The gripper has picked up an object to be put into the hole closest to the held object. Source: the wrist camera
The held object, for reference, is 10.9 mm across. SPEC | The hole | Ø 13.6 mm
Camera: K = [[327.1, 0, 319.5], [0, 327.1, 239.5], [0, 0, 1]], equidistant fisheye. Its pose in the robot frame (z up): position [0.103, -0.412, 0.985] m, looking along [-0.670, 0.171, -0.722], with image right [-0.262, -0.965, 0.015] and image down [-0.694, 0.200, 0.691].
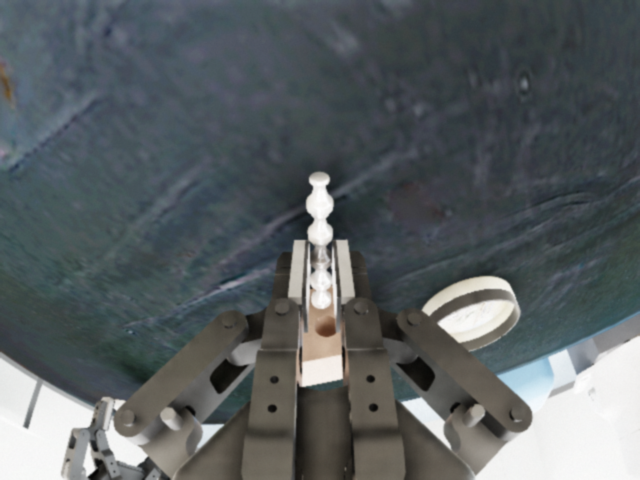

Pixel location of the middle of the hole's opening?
(326, 326)
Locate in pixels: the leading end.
(321, 301)
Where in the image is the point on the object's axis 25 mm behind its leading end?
(320, 271)
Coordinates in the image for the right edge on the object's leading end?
(331, 301)
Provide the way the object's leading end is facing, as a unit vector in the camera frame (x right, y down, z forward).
[0.01, 0.73, 0.69]
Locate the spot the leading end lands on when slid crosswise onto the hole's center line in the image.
(326, 321)
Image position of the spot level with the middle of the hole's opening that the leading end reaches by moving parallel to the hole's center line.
(321, 306)
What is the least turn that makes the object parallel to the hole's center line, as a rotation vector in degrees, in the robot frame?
[0, 0, -1]
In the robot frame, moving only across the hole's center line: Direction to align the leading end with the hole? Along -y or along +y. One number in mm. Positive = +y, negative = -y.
-2.5
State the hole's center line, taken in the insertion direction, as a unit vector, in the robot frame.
[-0.96, 0.27, 0.00]
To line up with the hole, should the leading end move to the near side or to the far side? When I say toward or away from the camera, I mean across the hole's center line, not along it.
Near side
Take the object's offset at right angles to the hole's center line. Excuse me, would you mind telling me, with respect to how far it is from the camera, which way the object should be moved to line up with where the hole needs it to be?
Nearer the camera
